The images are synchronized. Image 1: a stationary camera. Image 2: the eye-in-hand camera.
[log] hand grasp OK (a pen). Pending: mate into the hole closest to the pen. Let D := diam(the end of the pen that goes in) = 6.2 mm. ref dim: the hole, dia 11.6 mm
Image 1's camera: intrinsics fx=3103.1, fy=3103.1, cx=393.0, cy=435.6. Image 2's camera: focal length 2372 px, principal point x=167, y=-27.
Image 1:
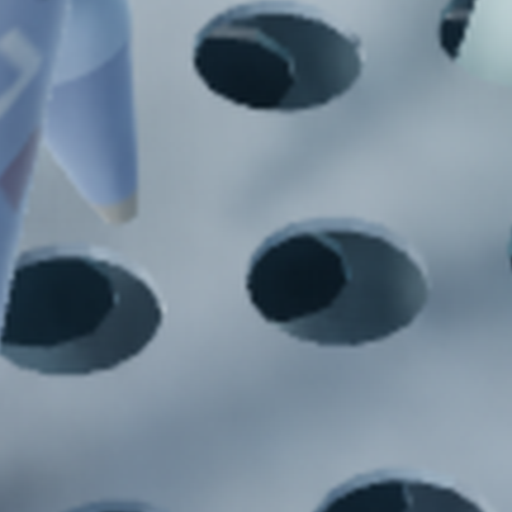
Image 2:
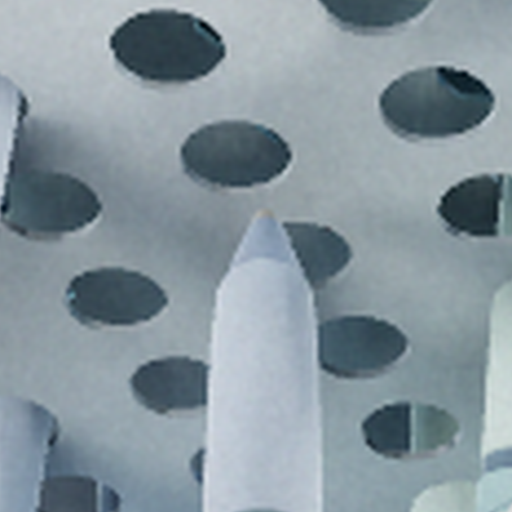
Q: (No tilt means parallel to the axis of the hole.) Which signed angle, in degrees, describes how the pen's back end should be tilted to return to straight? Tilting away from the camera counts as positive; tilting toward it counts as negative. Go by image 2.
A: +15.5°

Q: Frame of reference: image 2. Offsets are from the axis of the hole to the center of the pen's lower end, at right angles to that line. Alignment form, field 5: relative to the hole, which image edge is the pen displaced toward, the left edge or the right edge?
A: Right edge

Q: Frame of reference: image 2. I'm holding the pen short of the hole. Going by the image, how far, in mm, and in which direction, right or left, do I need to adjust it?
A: 3.3 mm, left

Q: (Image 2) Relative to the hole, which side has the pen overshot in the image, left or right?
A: Right

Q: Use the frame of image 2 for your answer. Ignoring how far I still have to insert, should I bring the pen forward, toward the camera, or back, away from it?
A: I should bring it forward.

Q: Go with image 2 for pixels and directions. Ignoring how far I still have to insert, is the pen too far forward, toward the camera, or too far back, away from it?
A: It's too far back.

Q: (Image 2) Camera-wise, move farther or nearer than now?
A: Nearer
